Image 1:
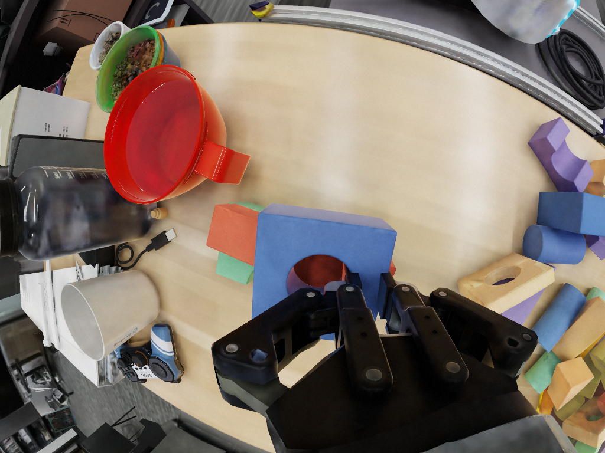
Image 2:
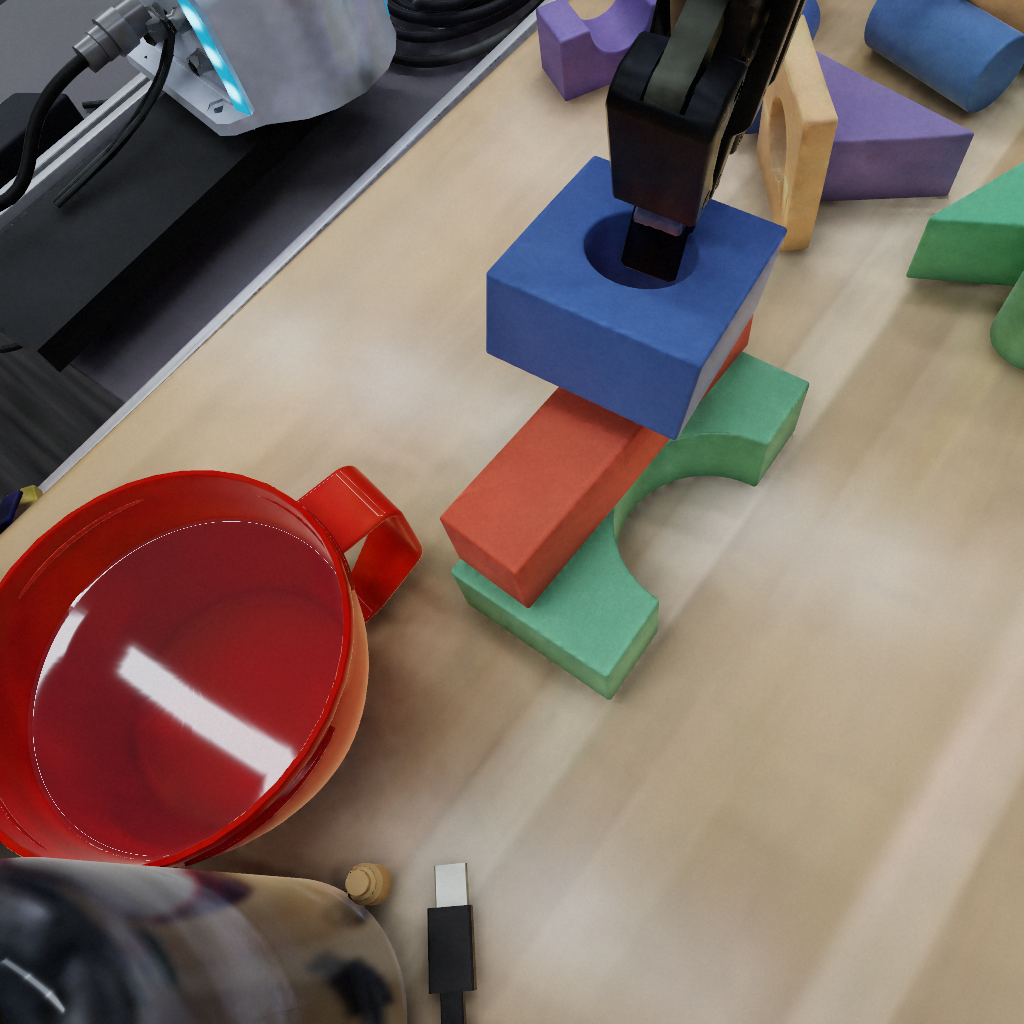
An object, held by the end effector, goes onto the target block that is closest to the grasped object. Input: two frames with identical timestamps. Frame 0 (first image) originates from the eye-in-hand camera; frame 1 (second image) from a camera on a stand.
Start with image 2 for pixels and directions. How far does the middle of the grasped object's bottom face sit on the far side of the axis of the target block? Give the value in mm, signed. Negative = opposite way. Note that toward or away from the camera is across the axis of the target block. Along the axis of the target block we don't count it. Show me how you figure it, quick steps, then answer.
Image 2: leading end at (624, 330), target block at (607, 395)
Image 1: leading end at (319, 262), target block at (293, 258)
Let g be the gap along the axis, d the offset away from image 2's camera, and s the offset to the right in image 2
s ≈ 7.3 mm
In image 2 it looks 23.2 mm out along the axis: 0.57 g + 0.82 d - 0.02 s = 23.2
In image 1 it looks -11.3 mm out along the axis: 0.33 g - 0.87 d + 0.37 s = -11.3
Solving: g = 11.5 mm, d = 20.5 mm
Answer: 20.5
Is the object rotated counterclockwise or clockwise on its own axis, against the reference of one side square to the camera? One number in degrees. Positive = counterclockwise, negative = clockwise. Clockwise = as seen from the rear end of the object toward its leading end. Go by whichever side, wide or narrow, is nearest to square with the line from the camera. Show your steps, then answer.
Across its leading end, its midline runs from (536, 291) to (718, 371)
Square to the camera, that would run from (525, 310) to (726, 349)
So it's rolled about 17° clockwise
Answer: -17
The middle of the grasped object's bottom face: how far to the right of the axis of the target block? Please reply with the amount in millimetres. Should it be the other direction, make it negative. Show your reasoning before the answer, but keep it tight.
Leading end at (624, 330), target block at (607, 395)
Gap along the axis ≈ 11.4 mm
Pushed straight on, it lands at (625, 349)
Its miss has a component of 19.7 px right
Scale that way ≈ 2.69 px/mm
Offset = 19.7 / 2.69 = 7.3 mm
Answer: 7.3
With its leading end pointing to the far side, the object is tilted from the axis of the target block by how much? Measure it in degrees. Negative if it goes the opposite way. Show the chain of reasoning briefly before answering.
If it were straight, the object would be seen about 39° from end-on
It's seen about 46° from end-on
Its rear end leans 46 - 39 = 7° to the far side, so its leading end points to the near side
Answer: -7
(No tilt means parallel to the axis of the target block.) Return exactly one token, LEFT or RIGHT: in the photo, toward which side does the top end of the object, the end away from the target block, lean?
RIGHT
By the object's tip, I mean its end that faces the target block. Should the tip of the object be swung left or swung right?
It should be swung right.
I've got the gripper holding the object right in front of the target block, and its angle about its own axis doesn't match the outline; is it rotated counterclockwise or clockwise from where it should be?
It's rotated 9° counterclockwise from where it should be.
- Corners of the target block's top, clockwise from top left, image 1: (214, 204), (397, 268), (378, 312), (204, 246)
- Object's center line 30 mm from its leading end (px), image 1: (319, 281)
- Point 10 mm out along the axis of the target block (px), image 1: (289, 261)
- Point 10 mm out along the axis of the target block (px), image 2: (606, 379)
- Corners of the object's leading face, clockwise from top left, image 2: (583, 235), (757, 307), (675, 443), (484, 353)
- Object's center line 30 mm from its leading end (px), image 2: (639, 265)
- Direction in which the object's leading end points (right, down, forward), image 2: [-0.04, 0.53, 0.85]
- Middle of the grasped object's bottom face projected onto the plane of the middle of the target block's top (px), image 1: (322, 259)
